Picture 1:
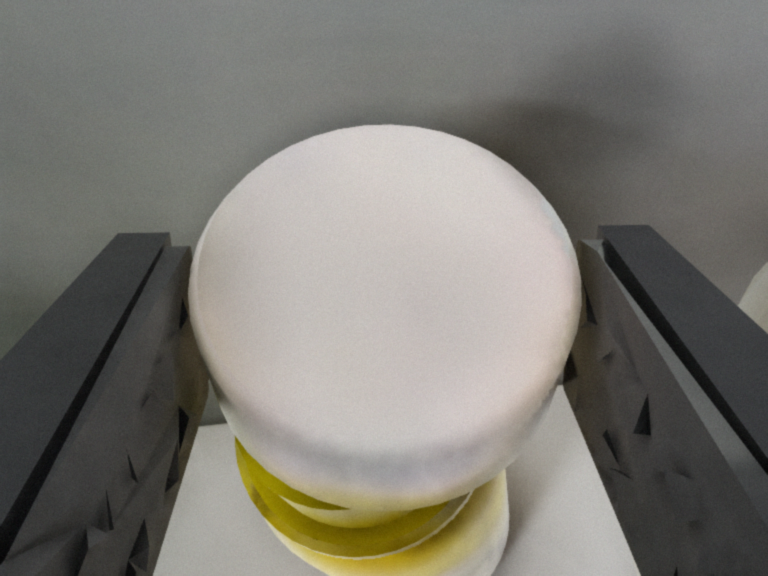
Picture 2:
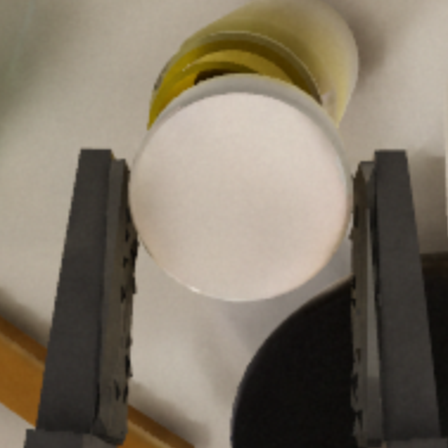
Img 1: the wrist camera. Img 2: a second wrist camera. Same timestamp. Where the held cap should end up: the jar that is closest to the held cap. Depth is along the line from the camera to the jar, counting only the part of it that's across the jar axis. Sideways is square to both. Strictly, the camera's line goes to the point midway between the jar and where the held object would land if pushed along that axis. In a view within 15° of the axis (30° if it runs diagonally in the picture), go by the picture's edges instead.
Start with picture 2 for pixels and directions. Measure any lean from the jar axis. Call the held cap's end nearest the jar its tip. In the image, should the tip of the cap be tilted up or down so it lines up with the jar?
up

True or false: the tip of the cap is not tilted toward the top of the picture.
True

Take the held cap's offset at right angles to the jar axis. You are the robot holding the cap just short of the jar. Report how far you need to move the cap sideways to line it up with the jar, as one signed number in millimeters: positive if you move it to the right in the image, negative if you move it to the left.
-7.4 mm

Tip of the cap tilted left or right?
Left

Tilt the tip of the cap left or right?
Right

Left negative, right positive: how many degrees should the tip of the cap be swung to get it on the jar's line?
9°

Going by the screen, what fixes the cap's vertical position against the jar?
Bring it higher

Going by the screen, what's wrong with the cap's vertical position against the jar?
It's low
